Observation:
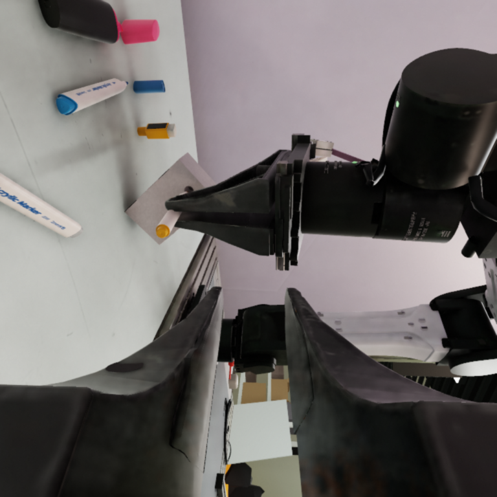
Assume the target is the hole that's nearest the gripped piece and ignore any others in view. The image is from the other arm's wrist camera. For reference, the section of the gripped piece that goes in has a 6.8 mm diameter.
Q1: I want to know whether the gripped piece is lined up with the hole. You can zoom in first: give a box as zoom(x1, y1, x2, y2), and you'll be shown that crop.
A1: zoom(130, 140, 230, 240)
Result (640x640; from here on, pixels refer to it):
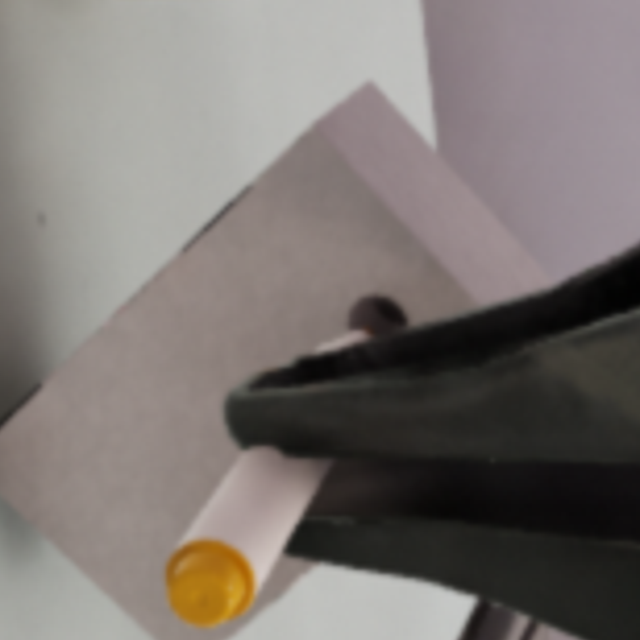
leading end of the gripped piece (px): [367, 333]
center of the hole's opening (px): [378, 325]
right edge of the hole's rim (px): [408, 326]
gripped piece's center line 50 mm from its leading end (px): [285, 462]
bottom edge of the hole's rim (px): [380, 355]
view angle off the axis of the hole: 23°
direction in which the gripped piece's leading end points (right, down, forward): [0.02, -0.46, 0.89]
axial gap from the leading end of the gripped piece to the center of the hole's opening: 10.2 mm
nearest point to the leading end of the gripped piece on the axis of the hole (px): [360, 347]
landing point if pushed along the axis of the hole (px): [384, 312]
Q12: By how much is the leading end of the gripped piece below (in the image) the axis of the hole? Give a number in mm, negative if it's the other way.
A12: -2.0
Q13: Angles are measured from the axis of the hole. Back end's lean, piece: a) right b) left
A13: a
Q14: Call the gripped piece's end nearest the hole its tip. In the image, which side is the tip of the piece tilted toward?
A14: Left
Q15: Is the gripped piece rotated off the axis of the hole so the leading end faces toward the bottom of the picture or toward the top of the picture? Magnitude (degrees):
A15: 0°
